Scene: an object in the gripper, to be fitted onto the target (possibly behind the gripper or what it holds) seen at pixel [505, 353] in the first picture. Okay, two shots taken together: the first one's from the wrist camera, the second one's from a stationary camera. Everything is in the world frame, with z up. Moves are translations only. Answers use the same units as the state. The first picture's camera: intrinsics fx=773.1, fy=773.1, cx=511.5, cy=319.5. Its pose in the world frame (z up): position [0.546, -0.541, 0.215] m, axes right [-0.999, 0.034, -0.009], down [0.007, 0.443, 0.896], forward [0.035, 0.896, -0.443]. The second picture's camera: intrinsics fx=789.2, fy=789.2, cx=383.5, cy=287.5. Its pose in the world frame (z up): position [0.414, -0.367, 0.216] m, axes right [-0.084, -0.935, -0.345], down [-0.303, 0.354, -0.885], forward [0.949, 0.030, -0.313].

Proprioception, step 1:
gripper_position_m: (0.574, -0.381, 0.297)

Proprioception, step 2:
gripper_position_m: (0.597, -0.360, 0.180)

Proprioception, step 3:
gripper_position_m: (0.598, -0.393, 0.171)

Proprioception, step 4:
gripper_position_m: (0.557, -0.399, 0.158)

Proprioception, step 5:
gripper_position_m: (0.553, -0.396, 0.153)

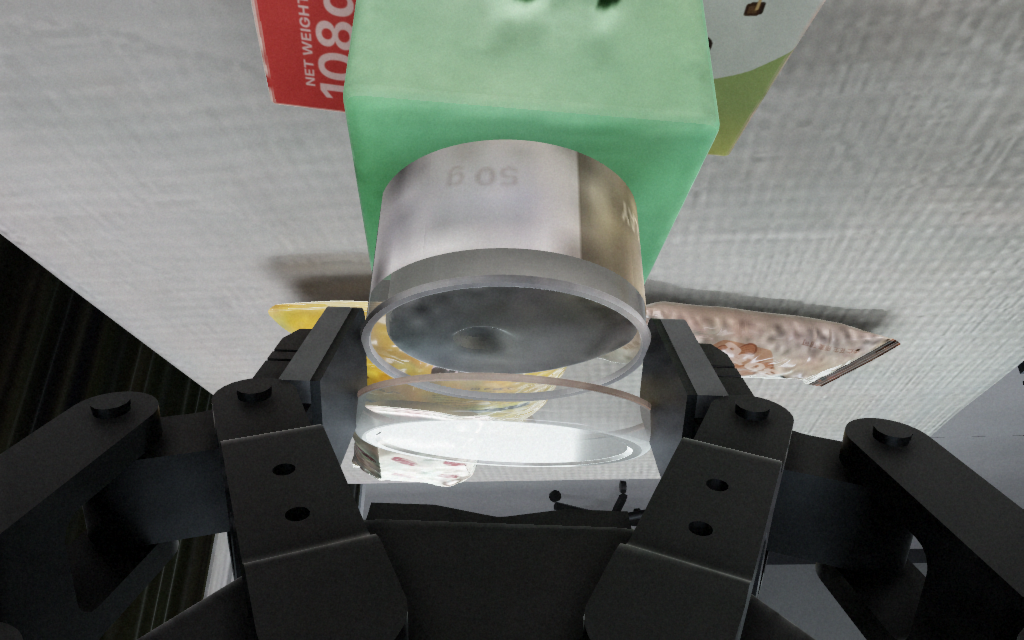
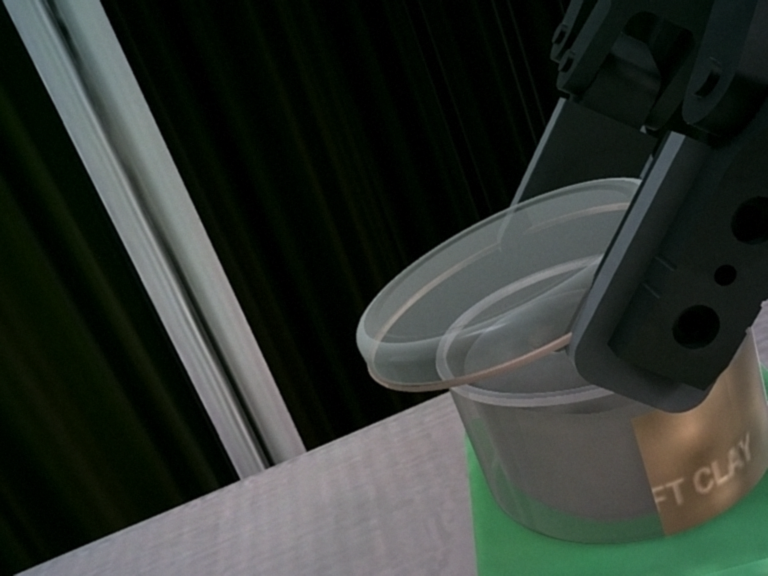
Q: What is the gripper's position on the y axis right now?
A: -0.396 m

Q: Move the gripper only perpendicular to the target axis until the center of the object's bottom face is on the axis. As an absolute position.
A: (0.553, -0.406, 0.153)

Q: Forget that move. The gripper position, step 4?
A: (0.557, -0.399, 0.158)

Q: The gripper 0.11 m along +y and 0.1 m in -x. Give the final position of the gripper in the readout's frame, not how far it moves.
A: (0.453, -0.286, 0.153)
